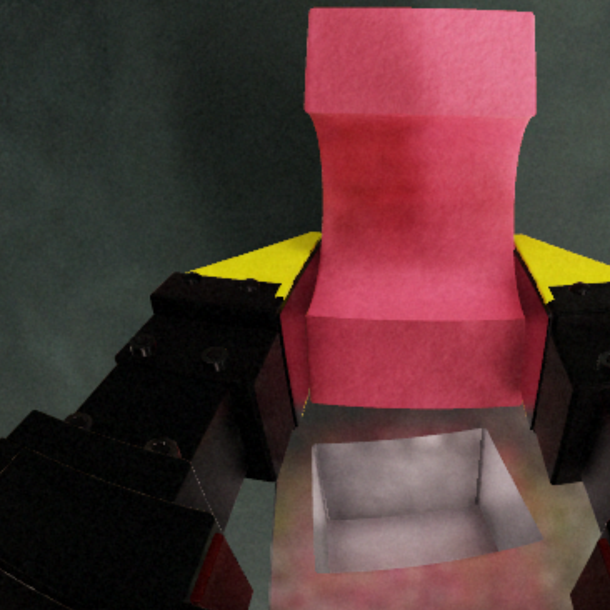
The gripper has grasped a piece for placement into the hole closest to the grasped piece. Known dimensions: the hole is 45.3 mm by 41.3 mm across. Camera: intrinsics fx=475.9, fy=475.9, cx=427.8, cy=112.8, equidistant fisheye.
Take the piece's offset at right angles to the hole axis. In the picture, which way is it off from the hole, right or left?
right

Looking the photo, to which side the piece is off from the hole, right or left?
Right

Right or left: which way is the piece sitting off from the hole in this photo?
right

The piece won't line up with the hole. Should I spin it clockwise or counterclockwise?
Spin it 10° counterclockwise.

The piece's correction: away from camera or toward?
Toward the camera.

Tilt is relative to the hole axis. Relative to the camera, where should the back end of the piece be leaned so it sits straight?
Toward the camera
